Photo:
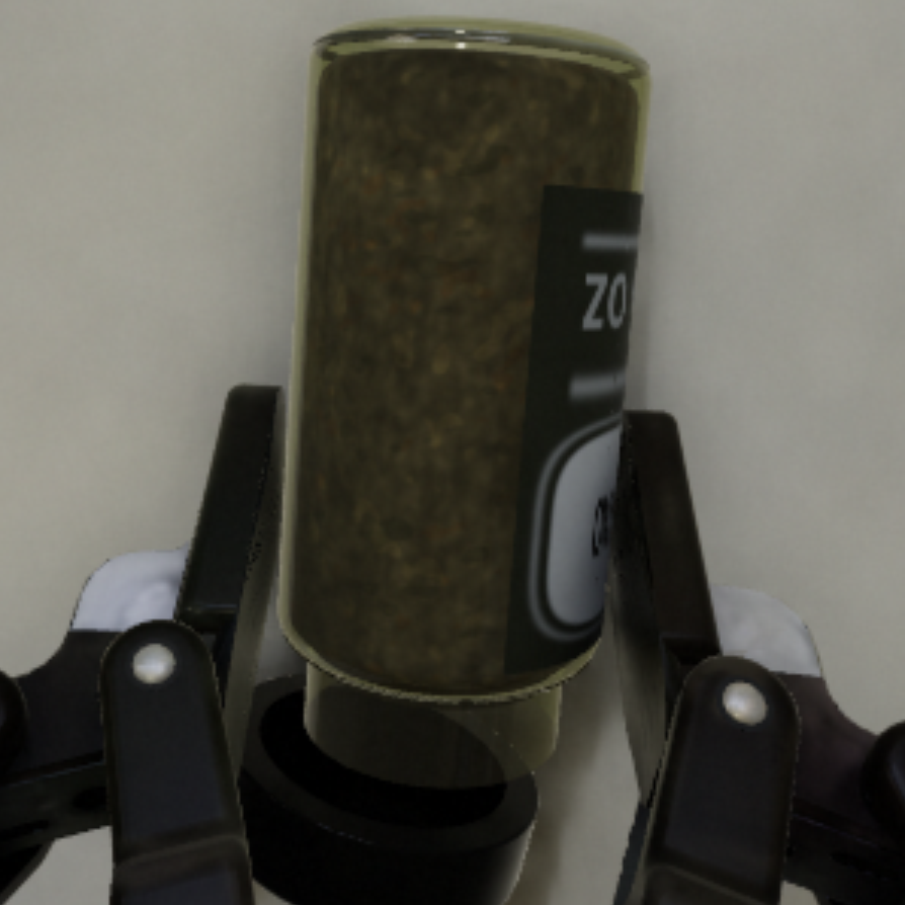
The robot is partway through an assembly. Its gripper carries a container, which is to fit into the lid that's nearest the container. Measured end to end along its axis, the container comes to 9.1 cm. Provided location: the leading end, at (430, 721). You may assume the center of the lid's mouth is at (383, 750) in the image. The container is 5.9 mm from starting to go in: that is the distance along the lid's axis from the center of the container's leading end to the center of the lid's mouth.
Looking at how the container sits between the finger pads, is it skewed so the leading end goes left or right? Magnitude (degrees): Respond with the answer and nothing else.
0°
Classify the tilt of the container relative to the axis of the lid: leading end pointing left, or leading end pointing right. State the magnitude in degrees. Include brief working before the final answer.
Leading end at (430, 721)
50 mm back along its center line: (457, 362)
If it were straight, that would be at (526, 373)
The difference has a component of 69.3 px left
At about 7.62 px/mm, that's 69.3 / 7.62 = 9.1 mm
Its tail end leans asin(9.1 / 50) = 10° that way, so its leading end points right
So: right, 10°
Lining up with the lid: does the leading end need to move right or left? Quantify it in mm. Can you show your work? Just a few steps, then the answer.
Leading end at (430, 721), lid at (383, 750)
Gap along the axis ≈ 5.9 mm
Pushed straight in, it lands at (420, 760)
Its miss has a component of 37.7 px right
Scale that way ≈ 7.27 px/mm
Offset = 37.7 / 7.27 = 5.2 mm
So: left, 5.2 mm
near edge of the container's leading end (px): (415, 786)
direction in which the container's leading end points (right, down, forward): [-0.07, 0.99, 0.13]
